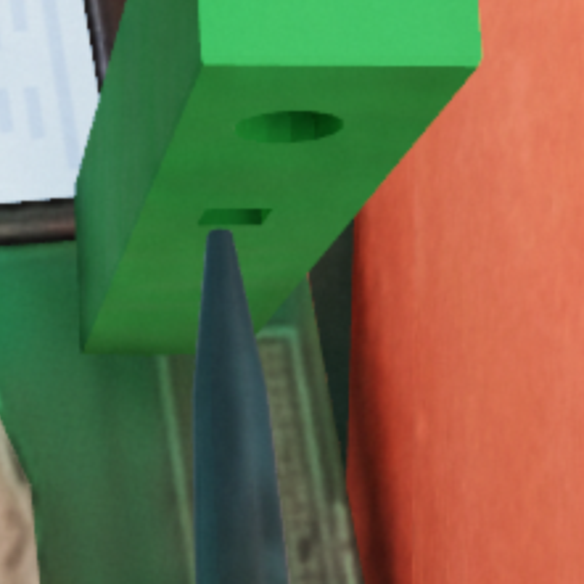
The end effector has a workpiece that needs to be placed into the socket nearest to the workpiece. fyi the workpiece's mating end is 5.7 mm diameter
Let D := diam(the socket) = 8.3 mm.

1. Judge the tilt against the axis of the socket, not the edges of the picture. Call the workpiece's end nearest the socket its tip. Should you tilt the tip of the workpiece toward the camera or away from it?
toward

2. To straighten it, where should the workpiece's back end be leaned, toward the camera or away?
It should be leaned away from the camera.

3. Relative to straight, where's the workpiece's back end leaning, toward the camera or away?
It's leaning toward the camera.

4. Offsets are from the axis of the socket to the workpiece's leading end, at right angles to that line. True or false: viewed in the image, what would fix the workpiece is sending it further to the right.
True

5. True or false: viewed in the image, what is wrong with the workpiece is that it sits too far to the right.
False

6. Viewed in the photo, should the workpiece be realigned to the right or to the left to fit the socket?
Right

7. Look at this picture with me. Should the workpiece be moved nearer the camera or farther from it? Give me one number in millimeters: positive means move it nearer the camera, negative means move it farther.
+2.9 mm

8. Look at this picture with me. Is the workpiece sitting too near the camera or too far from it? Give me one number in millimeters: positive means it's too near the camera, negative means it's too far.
-2.9 mm

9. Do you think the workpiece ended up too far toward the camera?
No
